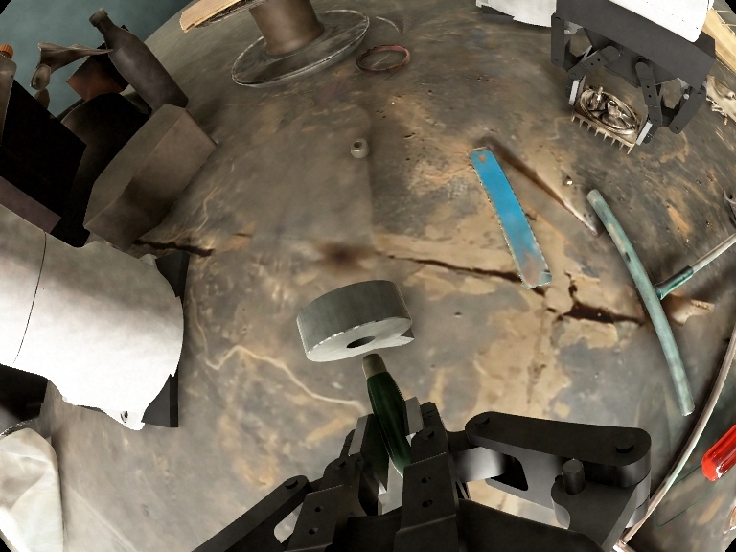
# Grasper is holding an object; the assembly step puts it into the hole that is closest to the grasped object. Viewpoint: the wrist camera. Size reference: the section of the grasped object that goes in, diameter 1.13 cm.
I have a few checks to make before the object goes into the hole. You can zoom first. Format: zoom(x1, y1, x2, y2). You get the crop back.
zoom(320, 300, 450, 430)
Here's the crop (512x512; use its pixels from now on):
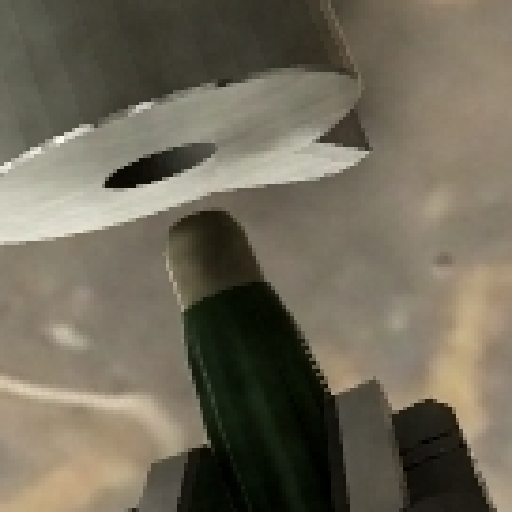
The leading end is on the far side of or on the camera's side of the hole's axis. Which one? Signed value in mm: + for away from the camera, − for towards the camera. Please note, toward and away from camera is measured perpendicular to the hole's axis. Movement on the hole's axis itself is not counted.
2.0
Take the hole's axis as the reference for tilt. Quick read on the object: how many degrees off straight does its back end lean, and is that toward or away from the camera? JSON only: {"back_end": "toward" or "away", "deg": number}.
{"back_end": "toward", "deg": 8.9}
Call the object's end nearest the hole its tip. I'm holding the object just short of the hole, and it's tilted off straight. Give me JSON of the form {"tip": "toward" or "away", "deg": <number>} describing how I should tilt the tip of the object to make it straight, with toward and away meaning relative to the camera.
{"tip": "toward", "deg": 8.9}
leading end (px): (195, 217)
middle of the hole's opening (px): (160, 166)
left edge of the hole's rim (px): (103, 186)
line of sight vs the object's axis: 70.6 degrees
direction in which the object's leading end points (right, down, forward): [-0.32, -0.77, 0.55]
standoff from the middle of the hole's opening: 7.6 mm
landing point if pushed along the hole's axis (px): (176, 164)
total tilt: 8.9 degrees
